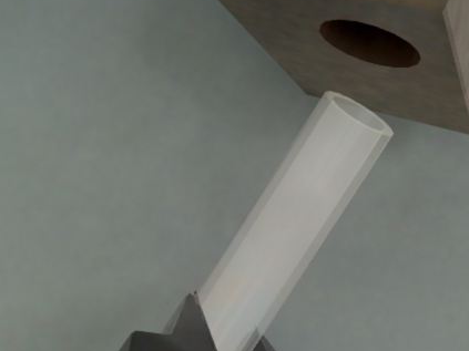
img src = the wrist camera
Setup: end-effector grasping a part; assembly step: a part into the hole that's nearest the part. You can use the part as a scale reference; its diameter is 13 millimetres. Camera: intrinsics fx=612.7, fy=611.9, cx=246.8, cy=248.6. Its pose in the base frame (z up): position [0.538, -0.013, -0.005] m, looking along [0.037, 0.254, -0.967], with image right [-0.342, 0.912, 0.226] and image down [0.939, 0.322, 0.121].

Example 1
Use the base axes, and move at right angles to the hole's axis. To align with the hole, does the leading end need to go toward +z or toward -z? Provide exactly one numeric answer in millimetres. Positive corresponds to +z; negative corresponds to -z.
8

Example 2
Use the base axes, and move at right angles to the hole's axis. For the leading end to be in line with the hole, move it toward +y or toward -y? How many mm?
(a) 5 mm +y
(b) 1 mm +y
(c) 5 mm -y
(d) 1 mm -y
c

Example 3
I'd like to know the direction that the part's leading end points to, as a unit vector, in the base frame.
[-0.98, 0.20, 0.09]

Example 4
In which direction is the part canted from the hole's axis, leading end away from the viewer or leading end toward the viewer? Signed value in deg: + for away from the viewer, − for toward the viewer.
-1

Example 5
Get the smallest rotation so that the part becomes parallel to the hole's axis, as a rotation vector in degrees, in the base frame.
[0, -5, 12]

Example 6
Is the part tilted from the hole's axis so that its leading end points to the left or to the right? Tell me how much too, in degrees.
right, 13°

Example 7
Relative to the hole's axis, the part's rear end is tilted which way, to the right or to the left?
left

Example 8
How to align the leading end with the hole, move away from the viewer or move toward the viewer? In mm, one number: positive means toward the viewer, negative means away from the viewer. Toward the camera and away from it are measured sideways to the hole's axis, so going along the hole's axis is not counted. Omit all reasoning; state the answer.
9

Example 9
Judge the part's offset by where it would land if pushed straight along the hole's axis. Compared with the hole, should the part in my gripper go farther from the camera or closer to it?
It should go closer to the camera.
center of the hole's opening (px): [369, 45]
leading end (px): [358, 114]
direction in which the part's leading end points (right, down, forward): [0.54, -0.84, -0.07]
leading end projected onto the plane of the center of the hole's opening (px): [375, 68]
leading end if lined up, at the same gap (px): [350, 95]
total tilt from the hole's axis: 13°
